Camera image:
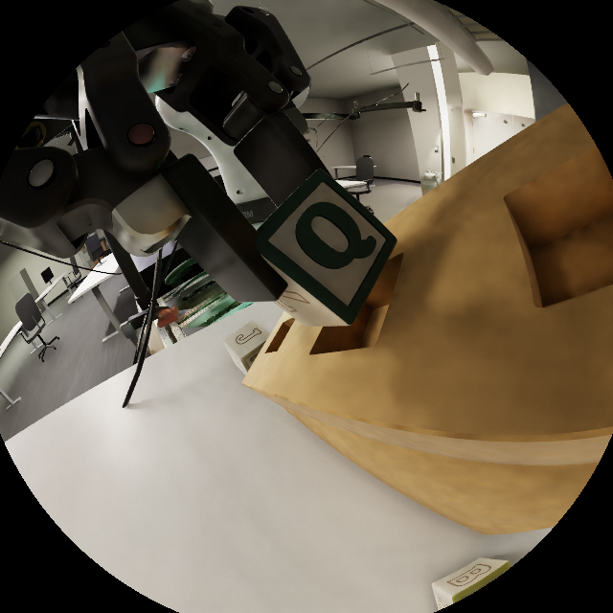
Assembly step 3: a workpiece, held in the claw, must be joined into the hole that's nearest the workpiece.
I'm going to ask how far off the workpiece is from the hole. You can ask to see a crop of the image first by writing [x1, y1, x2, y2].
[210, 150, 450, 390]
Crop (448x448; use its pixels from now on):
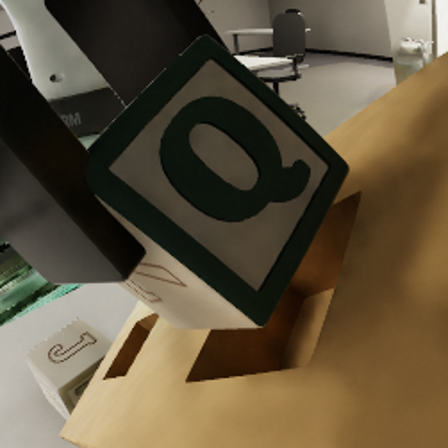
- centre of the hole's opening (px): (270, 291)
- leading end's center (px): (260, 256)
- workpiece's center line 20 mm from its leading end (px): (166, 177)
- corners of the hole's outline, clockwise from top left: (249, 251), (363, 187), (308, 366), (183, 383)
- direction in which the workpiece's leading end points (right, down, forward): [0.77, 0.60, 0.23]
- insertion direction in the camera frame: [0.78, 0.58, 0.24]

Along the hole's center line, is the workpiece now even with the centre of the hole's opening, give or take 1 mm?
no
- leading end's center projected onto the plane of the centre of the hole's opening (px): (283, 276)
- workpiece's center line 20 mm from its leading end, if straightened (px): (165, 179)

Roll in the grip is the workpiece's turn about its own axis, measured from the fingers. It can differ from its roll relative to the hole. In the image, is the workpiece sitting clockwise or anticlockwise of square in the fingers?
clockwise

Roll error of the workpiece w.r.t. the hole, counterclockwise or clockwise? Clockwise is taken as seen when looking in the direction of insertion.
clockwise

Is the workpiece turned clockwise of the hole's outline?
Yes.

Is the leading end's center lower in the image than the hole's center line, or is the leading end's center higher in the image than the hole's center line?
higher

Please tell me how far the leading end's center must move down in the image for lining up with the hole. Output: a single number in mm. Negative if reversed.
3

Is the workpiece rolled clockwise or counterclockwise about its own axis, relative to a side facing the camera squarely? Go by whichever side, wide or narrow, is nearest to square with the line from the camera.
counterclockwise

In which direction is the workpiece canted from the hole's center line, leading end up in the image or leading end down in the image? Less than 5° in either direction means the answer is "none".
none
